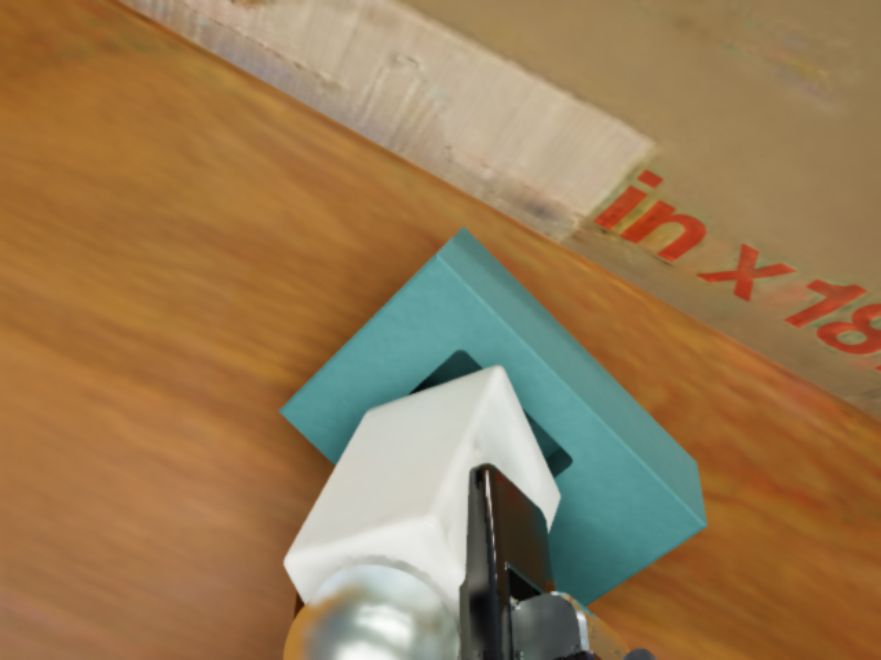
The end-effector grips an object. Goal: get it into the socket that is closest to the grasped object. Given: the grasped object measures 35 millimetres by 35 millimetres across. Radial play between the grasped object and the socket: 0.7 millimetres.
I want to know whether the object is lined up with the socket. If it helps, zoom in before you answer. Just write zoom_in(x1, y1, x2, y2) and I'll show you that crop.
zoom_in(260, 120, 800, 660)
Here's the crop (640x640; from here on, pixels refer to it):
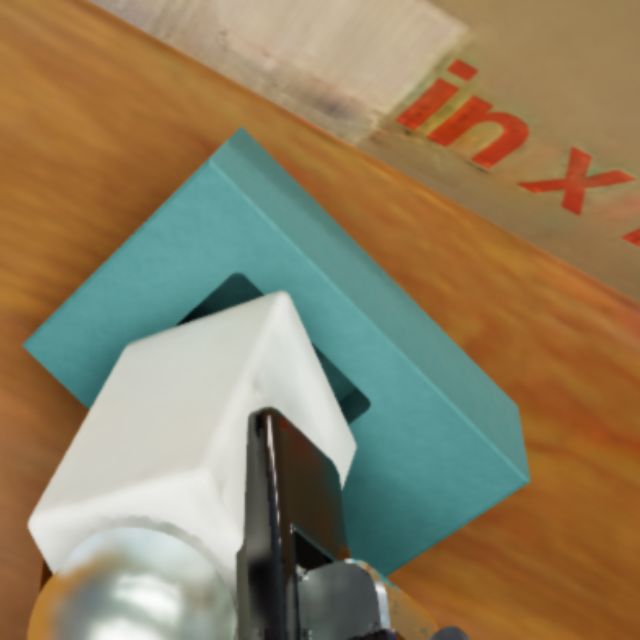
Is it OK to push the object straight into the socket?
Not yet. Turn the object 21° counterclockwise, as seen from its tail end. Then push it straight in.
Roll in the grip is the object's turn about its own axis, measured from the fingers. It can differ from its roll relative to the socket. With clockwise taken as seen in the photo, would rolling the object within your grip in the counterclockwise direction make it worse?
No
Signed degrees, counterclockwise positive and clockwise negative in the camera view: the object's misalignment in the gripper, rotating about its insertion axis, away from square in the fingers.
-7°
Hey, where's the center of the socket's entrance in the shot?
(239, 393)
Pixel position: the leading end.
(240, 394)
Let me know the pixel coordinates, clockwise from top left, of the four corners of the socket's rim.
(113, 382), (237, 268), (374, 405), (241, 506)
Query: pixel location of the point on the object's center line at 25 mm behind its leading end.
(210, 462)
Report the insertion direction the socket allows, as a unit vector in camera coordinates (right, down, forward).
[0.22, -0.32, 0.92]
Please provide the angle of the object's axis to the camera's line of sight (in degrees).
30
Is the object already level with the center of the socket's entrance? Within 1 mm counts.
Yes
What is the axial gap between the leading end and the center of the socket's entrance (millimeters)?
1
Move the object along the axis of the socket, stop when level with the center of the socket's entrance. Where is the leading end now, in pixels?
(241, 393)
